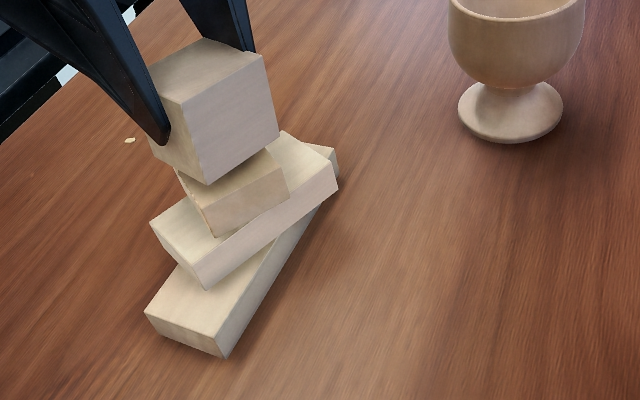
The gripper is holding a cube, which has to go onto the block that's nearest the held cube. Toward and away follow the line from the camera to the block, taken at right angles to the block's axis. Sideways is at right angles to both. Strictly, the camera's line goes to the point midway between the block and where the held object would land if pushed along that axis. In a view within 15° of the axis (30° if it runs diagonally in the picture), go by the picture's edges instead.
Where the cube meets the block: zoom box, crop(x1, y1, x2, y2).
crop(70, 0, 330, 260)
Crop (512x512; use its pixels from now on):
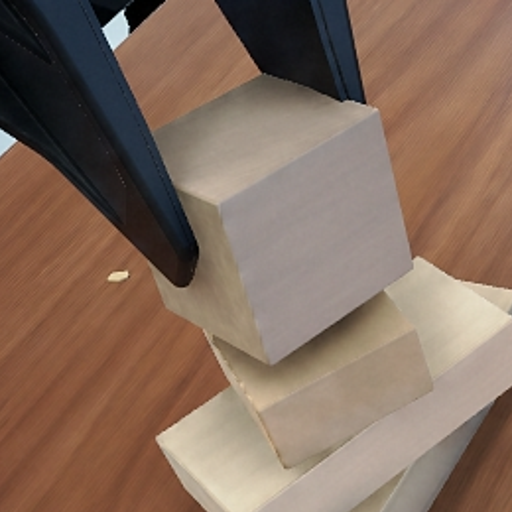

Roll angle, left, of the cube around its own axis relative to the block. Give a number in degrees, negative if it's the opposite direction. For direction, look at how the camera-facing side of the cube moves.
-17

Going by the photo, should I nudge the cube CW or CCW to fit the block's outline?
Nudge it 17° CW.

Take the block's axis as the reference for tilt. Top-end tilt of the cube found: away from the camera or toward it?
The top end is tilted 6° away from the camera.

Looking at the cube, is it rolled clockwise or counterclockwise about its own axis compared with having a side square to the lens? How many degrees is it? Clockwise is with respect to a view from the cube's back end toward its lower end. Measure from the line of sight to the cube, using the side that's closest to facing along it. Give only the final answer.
29 degrees counterclockwise

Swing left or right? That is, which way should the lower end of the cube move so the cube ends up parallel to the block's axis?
right

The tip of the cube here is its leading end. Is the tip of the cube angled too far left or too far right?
Too far left
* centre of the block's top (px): (301, 319)
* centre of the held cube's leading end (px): (290, 289)
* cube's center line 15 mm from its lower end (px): (264, 209)
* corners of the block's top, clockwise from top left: (193, 313), (342, 238), (417, 326), (256, 412)
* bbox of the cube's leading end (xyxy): [164, 222, 417, 368]
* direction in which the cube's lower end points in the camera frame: [0.16, 0.77, 0.62]
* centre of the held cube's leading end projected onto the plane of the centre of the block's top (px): (302, 320)
